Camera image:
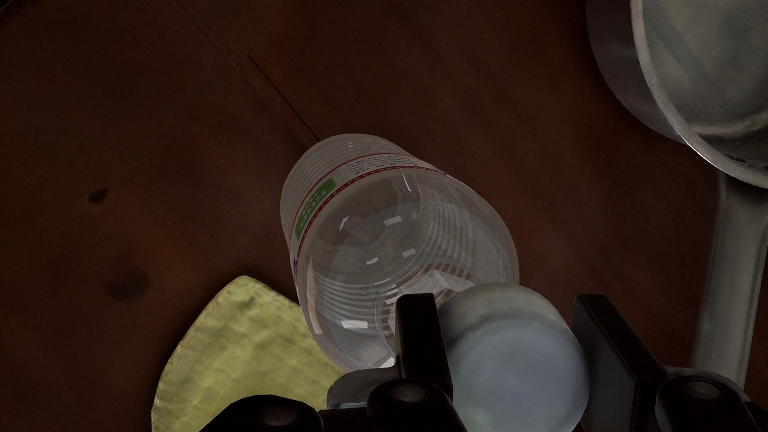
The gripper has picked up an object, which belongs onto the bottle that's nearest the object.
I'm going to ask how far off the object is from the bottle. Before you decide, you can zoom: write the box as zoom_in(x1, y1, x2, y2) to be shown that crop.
zoom_in(290, 112, 610, 432)
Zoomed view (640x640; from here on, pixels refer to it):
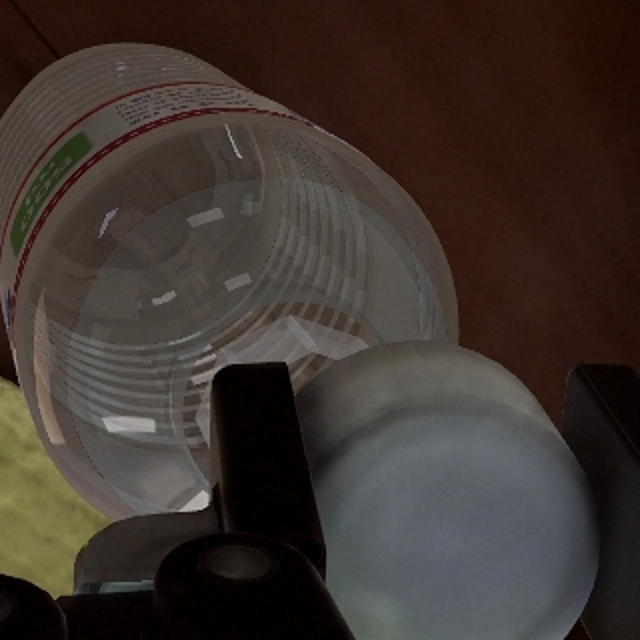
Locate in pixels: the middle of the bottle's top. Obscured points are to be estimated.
(316, 440)
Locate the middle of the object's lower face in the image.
(409, 485)
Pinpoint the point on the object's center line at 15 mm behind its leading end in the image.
(438, 547)
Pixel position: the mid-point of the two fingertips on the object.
(410, 452)
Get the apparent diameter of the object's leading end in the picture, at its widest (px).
307 px
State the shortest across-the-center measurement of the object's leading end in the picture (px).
283 px
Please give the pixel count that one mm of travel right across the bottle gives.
8.2
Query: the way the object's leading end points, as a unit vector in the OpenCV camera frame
[-0.05, -0.22, 0.97]
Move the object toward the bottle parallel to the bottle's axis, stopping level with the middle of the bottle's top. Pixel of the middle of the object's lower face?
(323, 383)
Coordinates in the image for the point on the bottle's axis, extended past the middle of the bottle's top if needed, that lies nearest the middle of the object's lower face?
(400, 553)
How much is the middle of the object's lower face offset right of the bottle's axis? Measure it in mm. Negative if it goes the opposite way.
0.8
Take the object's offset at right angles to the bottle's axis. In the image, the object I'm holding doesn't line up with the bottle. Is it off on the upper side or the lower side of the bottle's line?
upper
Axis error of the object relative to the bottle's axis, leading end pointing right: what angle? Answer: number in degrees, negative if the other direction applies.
6
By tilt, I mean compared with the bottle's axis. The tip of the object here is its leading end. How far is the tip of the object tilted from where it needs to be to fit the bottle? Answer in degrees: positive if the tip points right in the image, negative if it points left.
+6°
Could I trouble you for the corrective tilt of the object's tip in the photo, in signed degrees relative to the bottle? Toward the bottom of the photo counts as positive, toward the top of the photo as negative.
+2°
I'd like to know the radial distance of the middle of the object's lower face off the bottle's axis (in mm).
7.0 mm
